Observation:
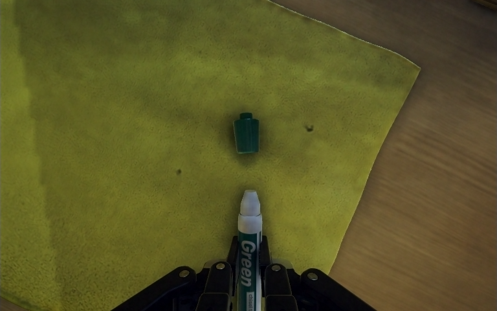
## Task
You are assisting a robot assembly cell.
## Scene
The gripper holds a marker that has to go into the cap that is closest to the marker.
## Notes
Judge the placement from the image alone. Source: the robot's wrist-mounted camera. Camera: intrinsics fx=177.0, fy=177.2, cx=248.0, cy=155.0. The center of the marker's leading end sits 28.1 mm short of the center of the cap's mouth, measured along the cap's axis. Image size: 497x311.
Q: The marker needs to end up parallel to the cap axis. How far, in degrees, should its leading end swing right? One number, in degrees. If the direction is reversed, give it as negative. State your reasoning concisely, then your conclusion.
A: Leading end at x=250, y=190
50 mm back along its center line: x=249, y=257
If it were straight, that would be at x=254, y=257
The difference has a component of 4.9 px left
At about 1.34 px/mm, that's 4.9 / 1.34 = 3.7 mm
Its back end leans asin(3.7 / 50) = 4° that way, so its leading end points right
Answer: -4

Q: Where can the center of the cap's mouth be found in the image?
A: x=248, y=152

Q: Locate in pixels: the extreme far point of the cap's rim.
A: x=248, y=152

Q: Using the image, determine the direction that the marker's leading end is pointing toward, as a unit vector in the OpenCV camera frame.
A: [0.01, -1.00, -0.05]

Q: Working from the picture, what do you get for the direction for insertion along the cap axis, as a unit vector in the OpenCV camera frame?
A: [-0.06, -1.00, -0.04]

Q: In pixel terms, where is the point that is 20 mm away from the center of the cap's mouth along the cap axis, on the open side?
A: x=249, y=180

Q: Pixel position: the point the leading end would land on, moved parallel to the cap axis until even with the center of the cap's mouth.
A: x=248, y=152
